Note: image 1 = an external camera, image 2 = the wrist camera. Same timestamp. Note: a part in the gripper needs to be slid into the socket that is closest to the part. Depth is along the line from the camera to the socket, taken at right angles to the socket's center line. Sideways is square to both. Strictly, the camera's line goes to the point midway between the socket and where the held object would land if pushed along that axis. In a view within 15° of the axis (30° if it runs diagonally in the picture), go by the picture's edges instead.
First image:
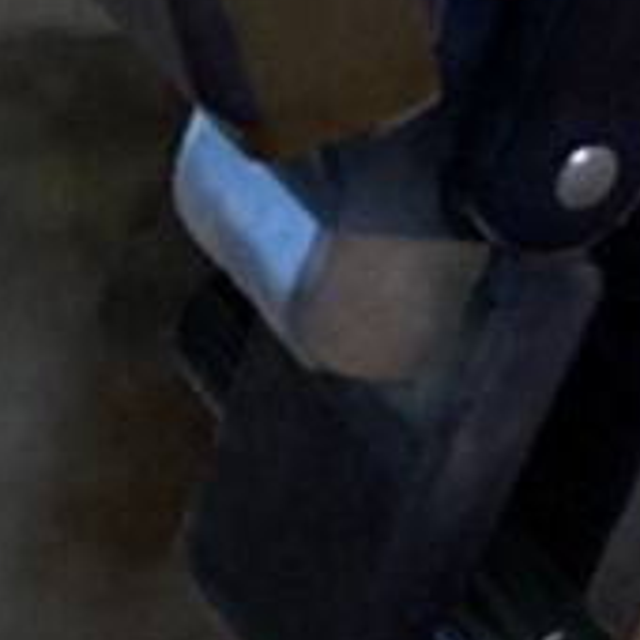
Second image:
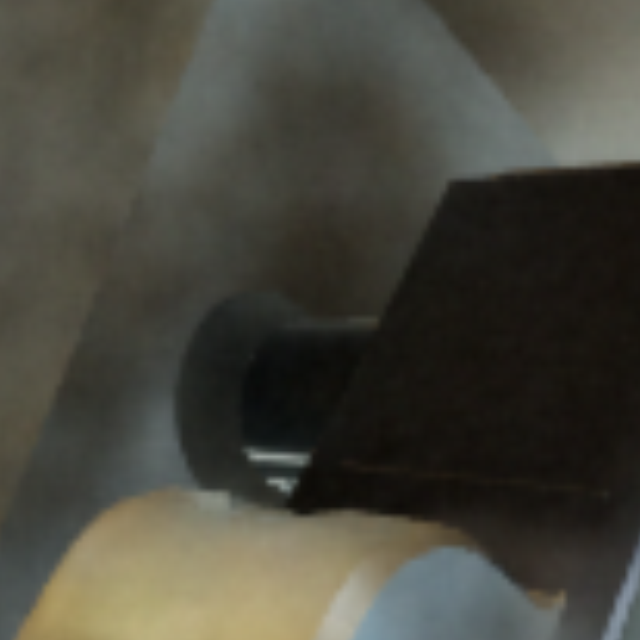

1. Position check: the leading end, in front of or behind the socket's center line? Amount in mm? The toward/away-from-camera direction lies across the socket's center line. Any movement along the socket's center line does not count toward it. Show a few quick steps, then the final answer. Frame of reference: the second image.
The second image: leading end at (298, 406), socket at (261, 402)
The first image: leading end at (244, 320), socket at (198, 293)
Let g be the gap along the axis, d the offset away from the second image's camera, and s the offset downward in the second image
s ≈ 0.2 mm
In the second image it looks 2.6 mm out along the axis: 0.72 g + 0.7 d = 2.6
In the first image it looks 1.5 mm across the axis (right is positive): -0.96 d + 0.28 s = 1.5
Solving: g = 5.1 mm, d = -1.5 mm
Answer: in front, 1.5 mm
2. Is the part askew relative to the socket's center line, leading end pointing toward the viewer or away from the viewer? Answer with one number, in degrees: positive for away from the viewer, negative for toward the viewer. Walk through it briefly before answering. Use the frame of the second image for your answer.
If it were straight, the part would be seen about 47° from end-on
It's seen about 47° from end-on
Its rear end leans 47 - 47 = 0°
Answer: 0
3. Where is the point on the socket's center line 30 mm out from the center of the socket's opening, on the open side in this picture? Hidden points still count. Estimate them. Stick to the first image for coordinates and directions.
(382, 532)
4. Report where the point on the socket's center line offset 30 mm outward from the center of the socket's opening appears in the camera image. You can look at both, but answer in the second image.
(623, 419)
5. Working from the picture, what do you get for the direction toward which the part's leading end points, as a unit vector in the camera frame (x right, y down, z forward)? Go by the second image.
[-0.81, -0.03, 0.59]
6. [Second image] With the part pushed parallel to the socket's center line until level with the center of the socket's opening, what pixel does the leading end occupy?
(246, 404)
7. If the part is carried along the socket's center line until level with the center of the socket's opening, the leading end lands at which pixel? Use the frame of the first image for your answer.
(215, 283)
